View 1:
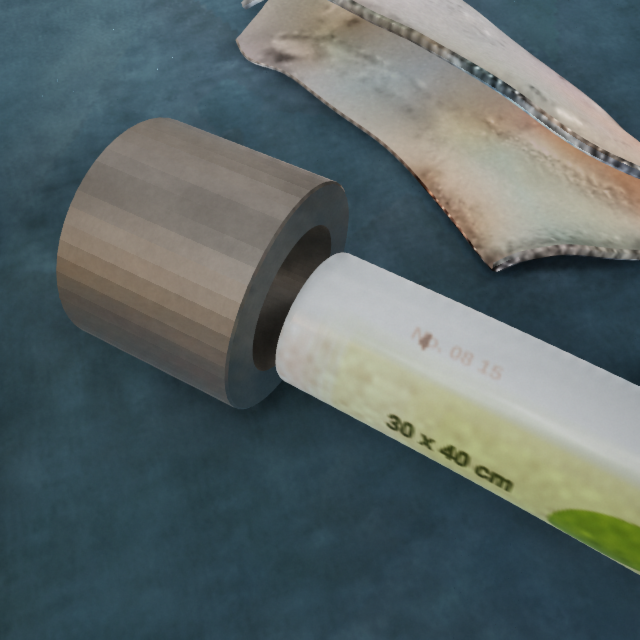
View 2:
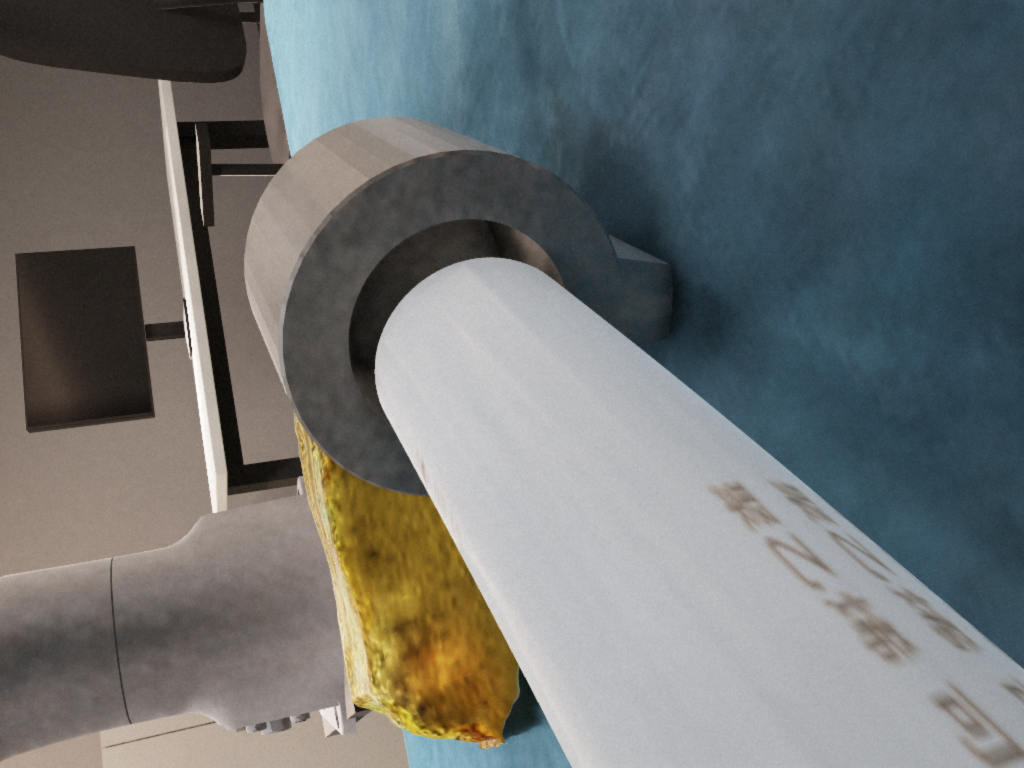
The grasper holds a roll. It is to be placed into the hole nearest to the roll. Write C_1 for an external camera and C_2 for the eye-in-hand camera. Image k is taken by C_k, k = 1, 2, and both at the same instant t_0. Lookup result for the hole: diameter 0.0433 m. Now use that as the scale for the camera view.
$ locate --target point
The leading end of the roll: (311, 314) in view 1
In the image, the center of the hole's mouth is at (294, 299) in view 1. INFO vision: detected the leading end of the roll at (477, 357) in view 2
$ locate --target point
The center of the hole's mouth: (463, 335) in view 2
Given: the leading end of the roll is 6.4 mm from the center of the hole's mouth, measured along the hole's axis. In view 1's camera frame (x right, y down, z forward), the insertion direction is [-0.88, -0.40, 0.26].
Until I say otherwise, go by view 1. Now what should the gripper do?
Swing the roll's back end 2.5° up in the image and 2.3° farther from the camera, pivoting on its leading end. Shift the roll 2.0 mm up in the image. Then slide it straight in.
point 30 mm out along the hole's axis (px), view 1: (393, 343)
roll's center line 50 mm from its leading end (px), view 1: (481, 401)
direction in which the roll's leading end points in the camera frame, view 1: [-0.85, -0.43, 0.30]
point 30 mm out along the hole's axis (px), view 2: (524, 395)
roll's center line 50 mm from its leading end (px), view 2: (593, 501)
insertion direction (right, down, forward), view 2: [-0.36, -0.36, 0.86]
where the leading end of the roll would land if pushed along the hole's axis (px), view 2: (466, 345)
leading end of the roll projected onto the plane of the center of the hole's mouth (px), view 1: (290, 305)
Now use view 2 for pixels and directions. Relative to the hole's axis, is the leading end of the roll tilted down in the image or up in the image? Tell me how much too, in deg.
up, 3.2°
